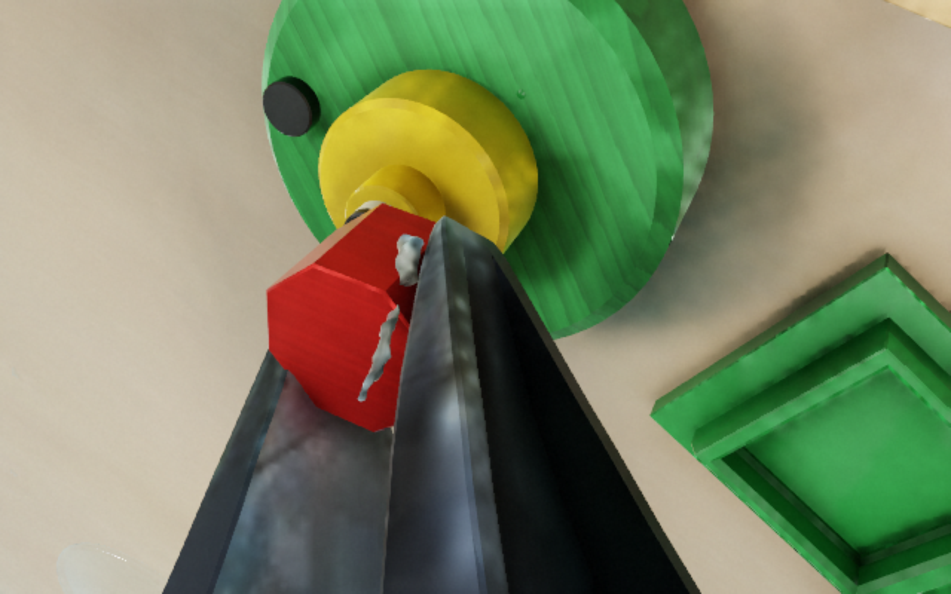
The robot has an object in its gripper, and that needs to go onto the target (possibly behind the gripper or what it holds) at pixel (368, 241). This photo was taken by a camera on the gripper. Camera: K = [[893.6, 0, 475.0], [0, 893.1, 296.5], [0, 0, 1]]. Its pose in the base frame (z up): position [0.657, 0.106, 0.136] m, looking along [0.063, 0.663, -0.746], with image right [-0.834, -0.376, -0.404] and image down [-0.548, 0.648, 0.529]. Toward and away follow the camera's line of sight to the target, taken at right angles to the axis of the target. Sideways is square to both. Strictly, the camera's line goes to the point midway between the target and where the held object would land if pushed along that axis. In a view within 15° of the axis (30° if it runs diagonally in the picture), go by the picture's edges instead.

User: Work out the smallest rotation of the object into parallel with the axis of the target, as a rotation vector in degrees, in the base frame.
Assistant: [0, -1, 0]
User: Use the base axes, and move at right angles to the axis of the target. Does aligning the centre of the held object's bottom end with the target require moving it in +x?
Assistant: Yes
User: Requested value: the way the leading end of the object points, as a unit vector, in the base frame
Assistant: [-0.02, 0.00, -1.00]
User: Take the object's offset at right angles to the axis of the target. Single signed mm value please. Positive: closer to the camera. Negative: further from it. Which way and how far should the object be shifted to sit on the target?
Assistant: -8
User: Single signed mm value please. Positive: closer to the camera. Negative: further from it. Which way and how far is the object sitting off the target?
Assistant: 8
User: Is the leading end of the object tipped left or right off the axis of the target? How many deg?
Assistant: Right, 1°
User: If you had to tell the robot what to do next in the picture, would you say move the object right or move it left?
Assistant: I'd say move it left.
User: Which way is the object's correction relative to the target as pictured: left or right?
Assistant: Left
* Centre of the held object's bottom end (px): (410, 283)
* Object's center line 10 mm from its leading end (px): (367, 329)
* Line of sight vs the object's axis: 44°
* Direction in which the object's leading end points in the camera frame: [0.42, -0.51, 0.75]
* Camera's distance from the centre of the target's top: 11.8 cm
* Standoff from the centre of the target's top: 9 mm
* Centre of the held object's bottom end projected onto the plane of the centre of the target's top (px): (443, 247)
